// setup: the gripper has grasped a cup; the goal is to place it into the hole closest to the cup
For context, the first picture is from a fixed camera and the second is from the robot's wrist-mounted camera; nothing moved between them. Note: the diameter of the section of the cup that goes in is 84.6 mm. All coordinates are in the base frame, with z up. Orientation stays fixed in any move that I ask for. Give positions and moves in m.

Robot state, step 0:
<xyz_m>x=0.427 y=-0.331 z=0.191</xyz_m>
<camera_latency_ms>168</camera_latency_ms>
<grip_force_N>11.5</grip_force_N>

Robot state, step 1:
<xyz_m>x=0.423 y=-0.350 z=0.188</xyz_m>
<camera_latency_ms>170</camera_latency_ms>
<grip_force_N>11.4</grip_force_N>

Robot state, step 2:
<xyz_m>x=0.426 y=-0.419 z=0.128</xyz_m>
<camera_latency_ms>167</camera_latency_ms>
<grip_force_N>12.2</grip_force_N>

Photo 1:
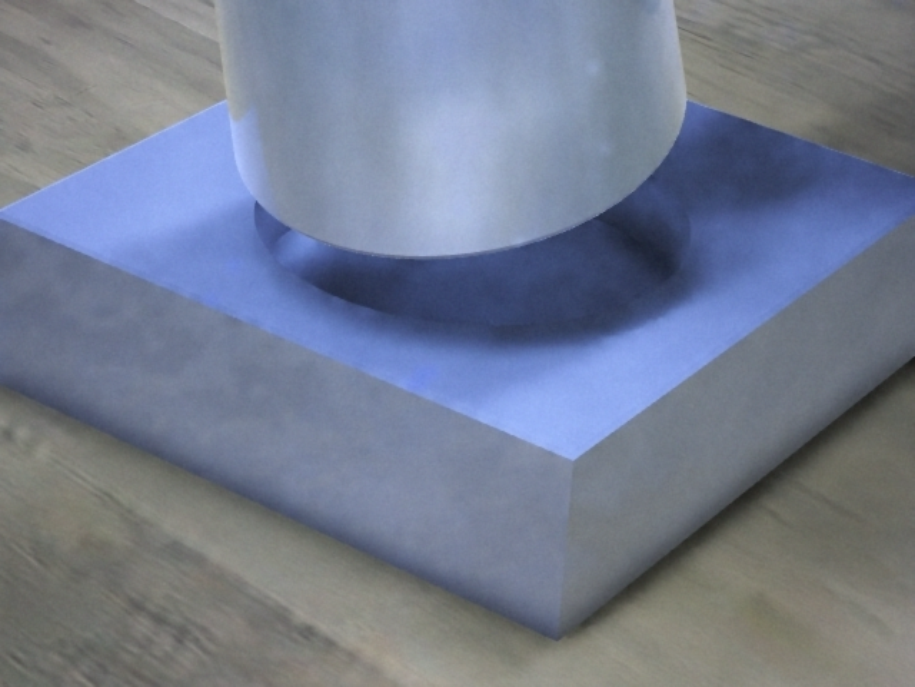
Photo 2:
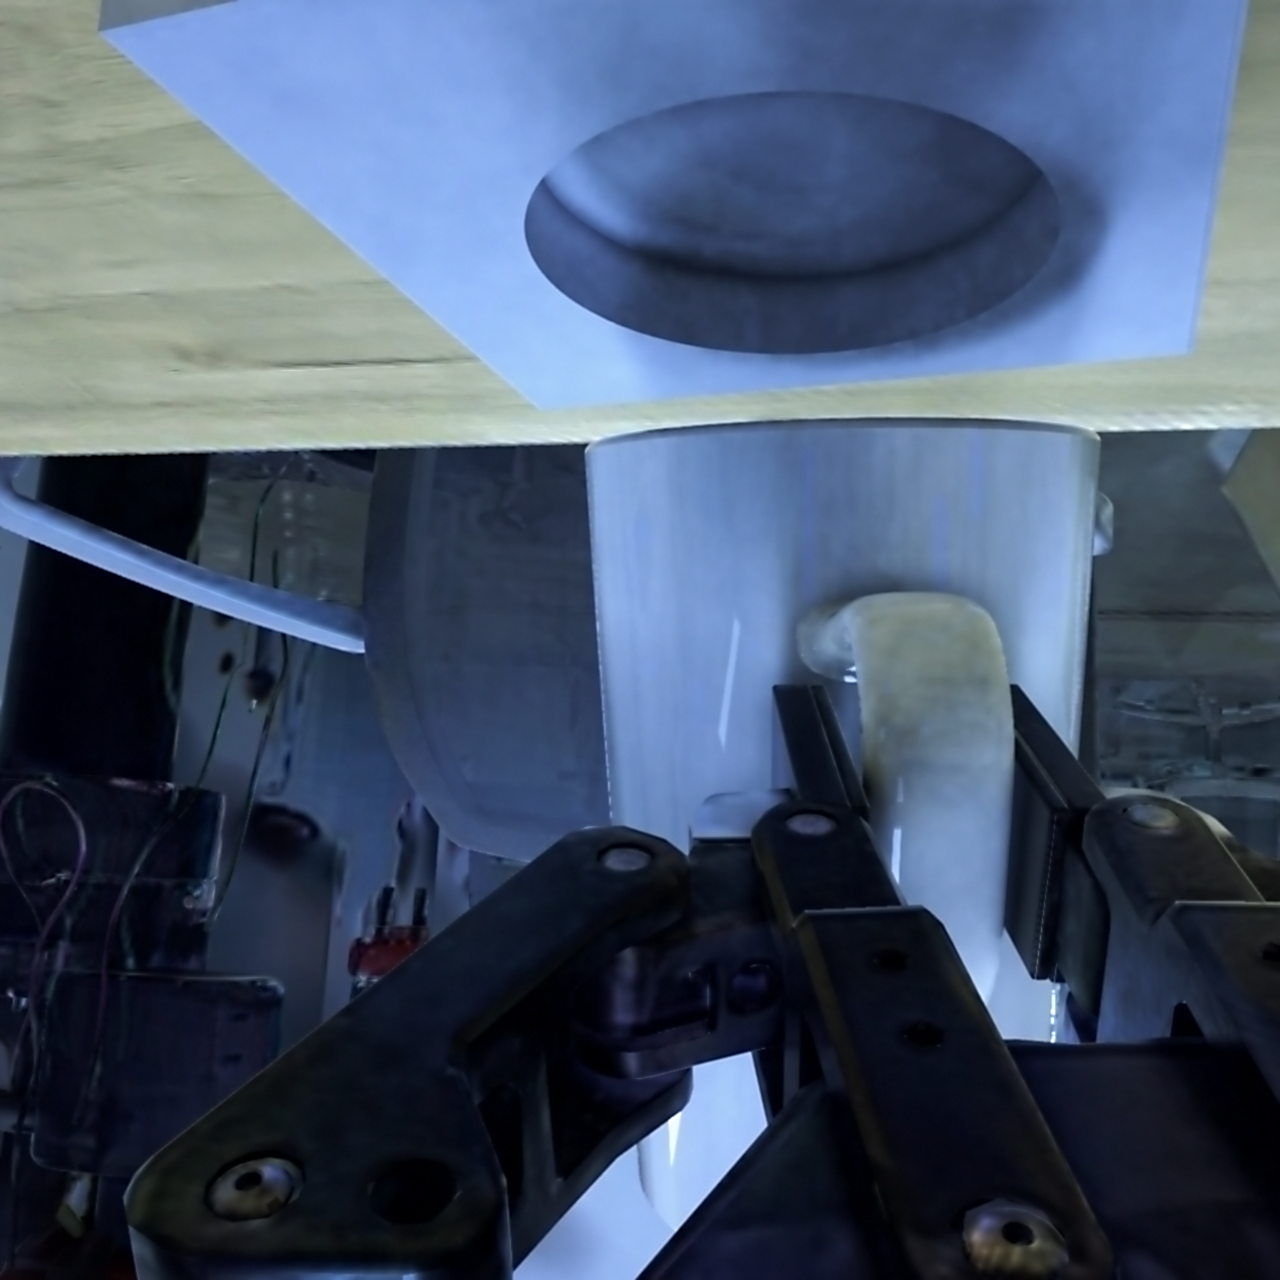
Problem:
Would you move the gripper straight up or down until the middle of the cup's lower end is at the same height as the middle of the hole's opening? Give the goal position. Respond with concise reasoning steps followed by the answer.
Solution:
Now at x=0.426 y=-0.419 z=0.128
Move by x=0.000 y=0.000 z=-0.028
x: 0.426 + 0.000 = 0.426
y: -0.419 + 0.000 = -0.419
z: 0.128 - 0.028 = 0.100
So: x=0.426 y=-0.419 z=0.100
